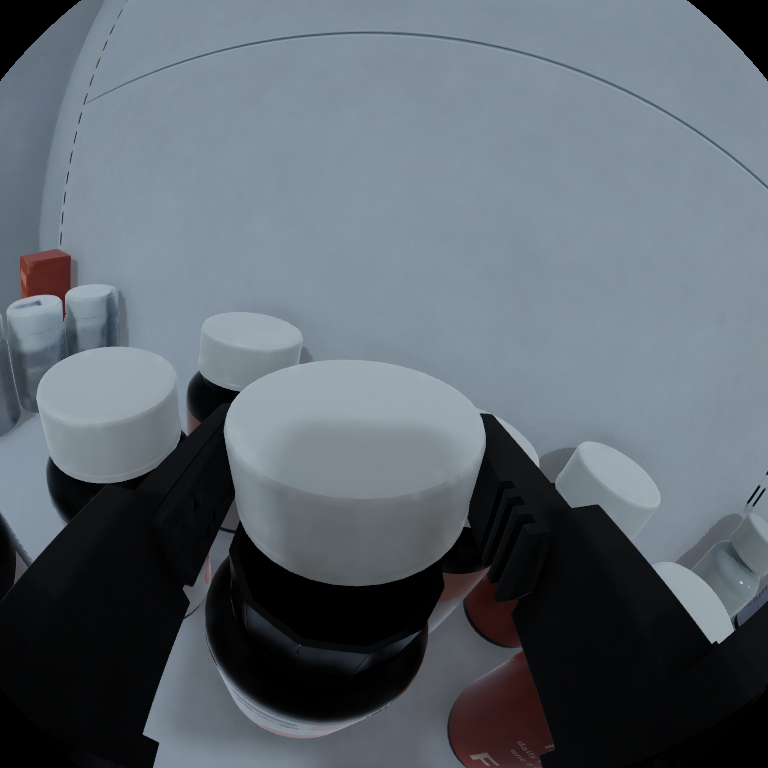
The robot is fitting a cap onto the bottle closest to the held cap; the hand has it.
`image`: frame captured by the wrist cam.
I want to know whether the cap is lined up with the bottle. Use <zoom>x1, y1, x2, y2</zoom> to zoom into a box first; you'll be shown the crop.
<zoom>110, 338, 540, 768</zoom>
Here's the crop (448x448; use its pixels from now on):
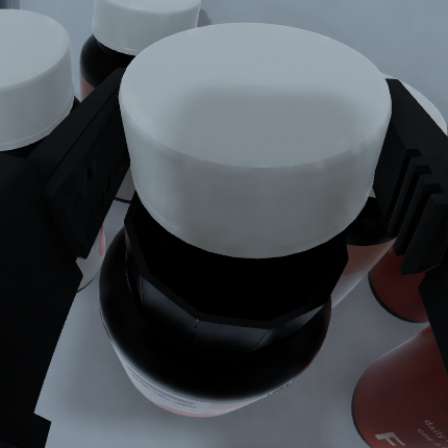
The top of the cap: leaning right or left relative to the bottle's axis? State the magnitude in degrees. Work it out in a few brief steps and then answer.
Bottom at [253, 154]
10 mm back along its center line: [254, 114]
If it were straight, that would be at [265, 116]
The difference has a component of 10.5 px left
At about 5.47 px/mm, that's 10.5 / 5.47 = 1.9 mm
Its top leans asin(1.9 / 10) = 11° that way, so its bottom points right
=> left, 11°
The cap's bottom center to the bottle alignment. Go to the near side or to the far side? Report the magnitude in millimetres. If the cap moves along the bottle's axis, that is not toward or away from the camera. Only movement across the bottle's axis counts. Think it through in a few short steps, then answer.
Bottom at [253, 154], bottle at [241, 223]
Gap along the axis ≈ 6.0 mm
Pushed straight on, it lands at [246, 174]
Its miss has a component of 48.5 px to the far side
Scale that way ≈ 3.76 px/mm
Offset = 48.5 / 3.76 = 12.9 mm
=> near side, 12.9 mm
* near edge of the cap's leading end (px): [219, 254]
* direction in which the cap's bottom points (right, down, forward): [-0.08, 0.90, 0.42]
